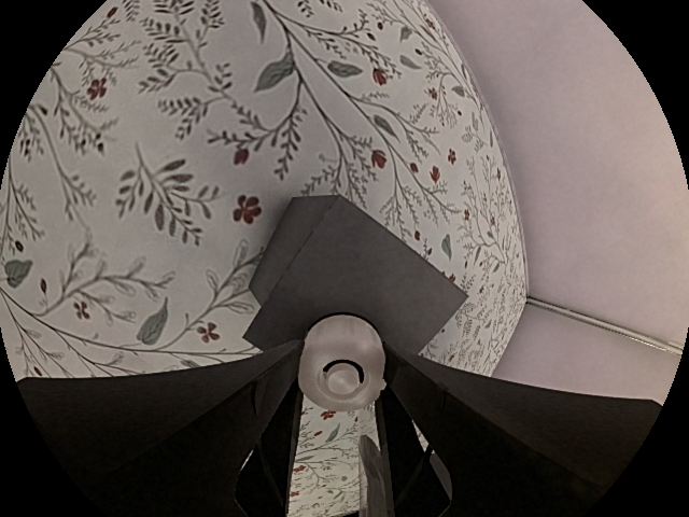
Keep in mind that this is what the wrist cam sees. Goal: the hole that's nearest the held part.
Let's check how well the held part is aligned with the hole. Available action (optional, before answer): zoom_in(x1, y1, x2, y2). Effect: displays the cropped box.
zoom_in(270, 280, 420, 430)
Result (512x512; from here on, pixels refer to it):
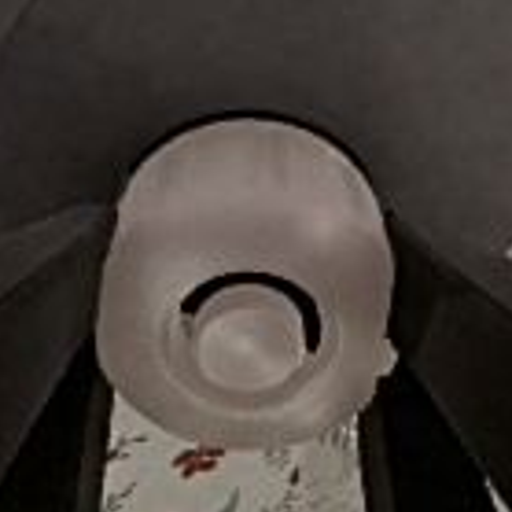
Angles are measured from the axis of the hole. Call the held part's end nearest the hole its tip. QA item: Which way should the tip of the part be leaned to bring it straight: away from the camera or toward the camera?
The tip should be leaned 10.5° toward the camera.
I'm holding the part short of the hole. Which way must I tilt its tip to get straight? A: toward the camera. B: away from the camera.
A
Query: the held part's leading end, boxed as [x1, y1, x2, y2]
[114, 119, 381, 353]
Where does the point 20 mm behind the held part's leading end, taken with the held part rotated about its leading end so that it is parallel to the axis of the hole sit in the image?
(250, 377)
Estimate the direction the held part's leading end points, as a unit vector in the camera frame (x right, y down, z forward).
[-0.01, -0.06, 1.00]
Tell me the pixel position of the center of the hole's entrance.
(247, 226)
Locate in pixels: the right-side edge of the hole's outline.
(379, 222)
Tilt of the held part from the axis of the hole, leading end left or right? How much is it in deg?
right, 0.3°
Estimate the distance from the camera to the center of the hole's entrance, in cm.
9.2 cm
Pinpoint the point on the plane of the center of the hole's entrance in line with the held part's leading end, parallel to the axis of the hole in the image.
(247, 227)
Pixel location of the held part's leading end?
(248, 244)
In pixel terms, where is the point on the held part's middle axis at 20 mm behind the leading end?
(248, 345)
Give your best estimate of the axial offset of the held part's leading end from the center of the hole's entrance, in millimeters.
3.2 mm
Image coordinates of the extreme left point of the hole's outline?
(114, 225)
